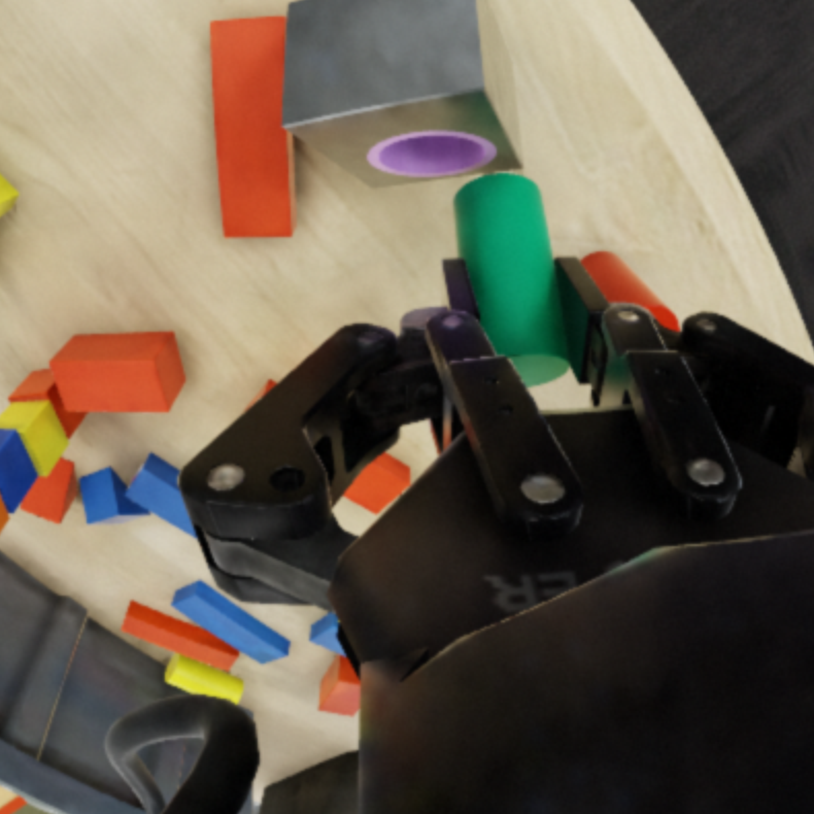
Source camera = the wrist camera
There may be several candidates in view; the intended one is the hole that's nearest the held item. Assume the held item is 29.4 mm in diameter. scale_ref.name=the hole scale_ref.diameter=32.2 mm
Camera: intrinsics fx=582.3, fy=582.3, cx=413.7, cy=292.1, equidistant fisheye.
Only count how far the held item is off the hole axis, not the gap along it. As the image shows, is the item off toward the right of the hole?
Yes
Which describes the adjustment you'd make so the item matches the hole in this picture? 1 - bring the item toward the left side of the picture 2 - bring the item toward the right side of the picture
1
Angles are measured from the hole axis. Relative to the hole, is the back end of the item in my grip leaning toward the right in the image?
Yes
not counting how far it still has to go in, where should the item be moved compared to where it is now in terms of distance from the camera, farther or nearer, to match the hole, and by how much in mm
nearer, 19.8 mm
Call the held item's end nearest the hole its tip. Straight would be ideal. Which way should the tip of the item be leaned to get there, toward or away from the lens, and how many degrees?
Toward the lens, 20.3°
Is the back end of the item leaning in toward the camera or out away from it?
toward
